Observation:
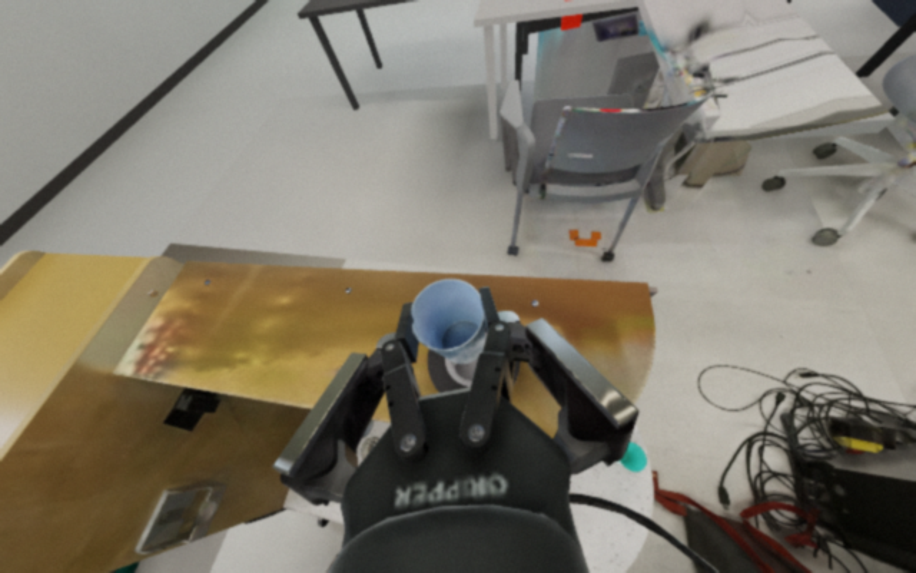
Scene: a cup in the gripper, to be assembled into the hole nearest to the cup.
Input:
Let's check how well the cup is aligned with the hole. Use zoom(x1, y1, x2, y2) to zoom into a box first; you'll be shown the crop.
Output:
zoom(390, 250, 540, 400)
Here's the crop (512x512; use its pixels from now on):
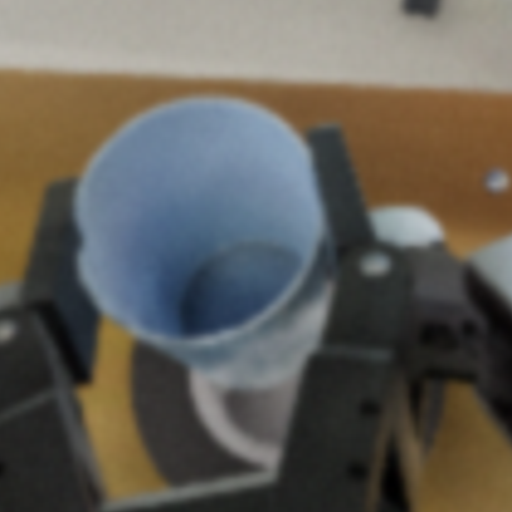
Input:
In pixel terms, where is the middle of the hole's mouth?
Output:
[283, 365]
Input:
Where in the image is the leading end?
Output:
[251, 312]
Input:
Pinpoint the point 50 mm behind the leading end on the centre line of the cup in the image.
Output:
[211, 241]
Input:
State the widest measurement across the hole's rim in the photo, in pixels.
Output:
158 px
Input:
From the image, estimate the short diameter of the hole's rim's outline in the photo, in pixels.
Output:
152 px
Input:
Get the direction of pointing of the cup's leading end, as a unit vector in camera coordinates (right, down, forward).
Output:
[0.18, 0.46, 0.87]
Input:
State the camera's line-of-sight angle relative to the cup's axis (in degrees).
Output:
19°
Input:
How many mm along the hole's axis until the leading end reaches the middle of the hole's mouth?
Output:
Hard to tell when looking along the axis: about 23 to 49 mm. A side view would settle it.
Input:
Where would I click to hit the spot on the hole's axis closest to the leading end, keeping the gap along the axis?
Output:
[270, 339]
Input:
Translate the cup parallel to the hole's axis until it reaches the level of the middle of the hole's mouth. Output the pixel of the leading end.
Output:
[266, 340]
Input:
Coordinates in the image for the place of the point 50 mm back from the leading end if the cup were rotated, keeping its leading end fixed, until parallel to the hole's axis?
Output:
[215, 244]
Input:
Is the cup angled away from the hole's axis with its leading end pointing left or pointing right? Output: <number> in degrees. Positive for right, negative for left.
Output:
1
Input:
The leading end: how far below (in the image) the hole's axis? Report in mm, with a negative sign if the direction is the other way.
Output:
-7
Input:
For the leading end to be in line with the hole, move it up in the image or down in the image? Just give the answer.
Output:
down
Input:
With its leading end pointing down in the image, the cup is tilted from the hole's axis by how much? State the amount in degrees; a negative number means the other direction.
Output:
1
